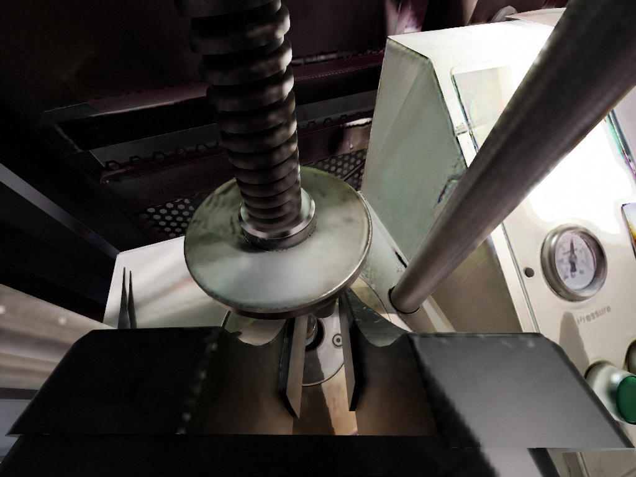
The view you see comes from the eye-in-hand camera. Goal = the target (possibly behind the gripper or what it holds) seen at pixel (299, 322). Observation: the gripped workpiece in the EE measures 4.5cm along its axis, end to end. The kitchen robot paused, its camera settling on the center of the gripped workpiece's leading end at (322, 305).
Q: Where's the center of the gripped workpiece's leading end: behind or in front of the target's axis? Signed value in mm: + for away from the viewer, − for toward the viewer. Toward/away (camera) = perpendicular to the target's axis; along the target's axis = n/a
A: 5.2
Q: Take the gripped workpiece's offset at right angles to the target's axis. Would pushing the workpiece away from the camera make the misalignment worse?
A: Yes
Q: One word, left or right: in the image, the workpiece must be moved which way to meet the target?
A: left
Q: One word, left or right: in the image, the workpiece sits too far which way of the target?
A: right
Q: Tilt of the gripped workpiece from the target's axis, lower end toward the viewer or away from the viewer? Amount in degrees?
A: Unclear from this view: probably between 22° toward and 8° away. I'd look again from closer, or from another side.
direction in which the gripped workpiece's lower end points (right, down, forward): [0.02, 0.69, 0.72]
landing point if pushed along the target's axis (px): (322, 311)
